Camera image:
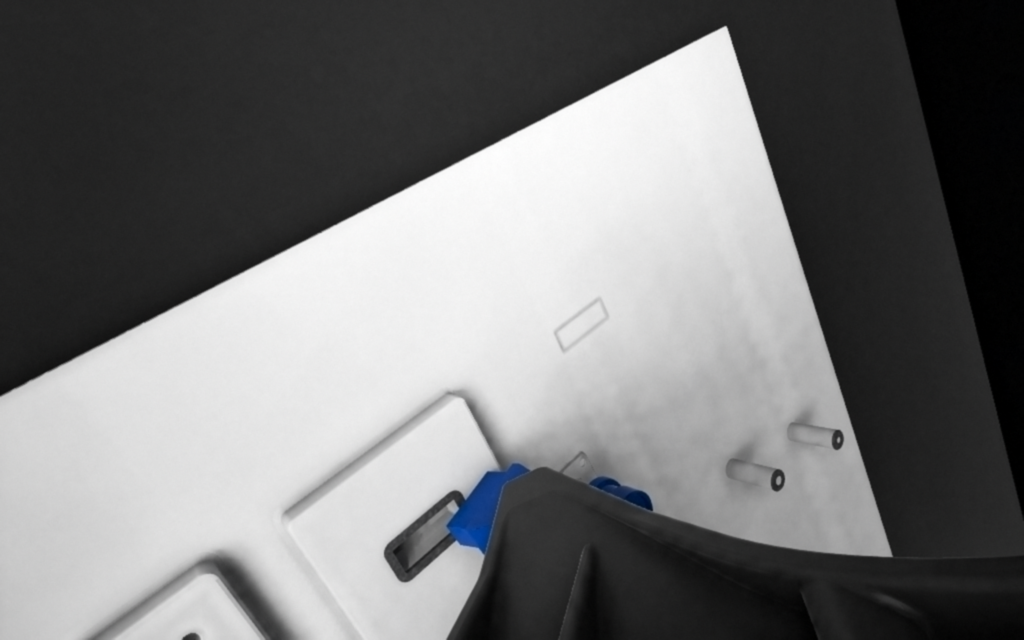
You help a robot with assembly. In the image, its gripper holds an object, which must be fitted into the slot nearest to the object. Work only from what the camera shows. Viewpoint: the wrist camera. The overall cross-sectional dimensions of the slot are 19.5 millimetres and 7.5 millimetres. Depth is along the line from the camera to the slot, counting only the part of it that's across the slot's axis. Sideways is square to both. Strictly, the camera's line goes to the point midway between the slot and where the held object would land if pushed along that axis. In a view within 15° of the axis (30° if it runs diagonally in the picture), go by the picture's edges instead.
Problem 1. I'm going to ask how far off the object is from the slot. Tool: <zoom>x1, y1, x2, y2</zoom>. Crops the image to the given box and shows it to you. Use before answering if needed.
<zoom>330, 400, 570, 640</zoom>
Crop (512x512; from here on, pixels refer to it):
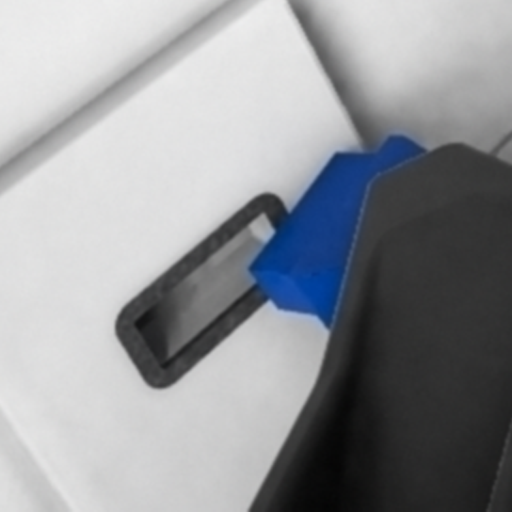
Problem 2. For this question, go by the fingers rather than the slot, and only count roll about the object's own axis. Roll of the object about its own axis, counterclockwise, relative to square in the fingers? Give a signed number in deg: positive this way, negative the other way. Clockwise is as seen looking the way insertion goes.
-9
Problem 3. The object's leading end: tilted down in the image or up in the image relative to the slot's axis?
down
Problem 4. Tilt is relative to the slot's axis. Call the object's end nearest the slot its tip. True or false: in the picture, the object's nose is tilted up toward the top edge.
False
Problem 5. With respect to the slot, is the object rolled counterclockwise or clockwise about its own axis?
counterclockwise
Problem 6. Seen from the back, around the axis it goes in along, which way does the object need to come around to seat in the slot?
Clockwise
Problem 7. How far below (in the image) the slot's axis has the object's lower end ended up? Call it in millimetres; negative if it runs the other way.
-11.1
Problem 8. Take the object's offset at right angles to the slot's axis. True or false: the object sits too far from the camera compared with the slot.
True
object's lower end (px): (308, 228)
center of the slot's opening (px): (215, 288)
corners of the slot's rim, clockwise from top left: (132, 321), (266, 209), (293, 257), (163, 371)
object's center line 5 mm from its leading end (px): (336, 230)
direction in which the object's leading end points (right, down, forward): [-0.69, 0.16, 0.71]
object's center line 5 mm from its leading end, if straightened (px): (330, 240)
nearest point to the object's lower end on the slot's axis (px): (227, 296)
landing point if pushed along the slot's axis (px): (295, 221)
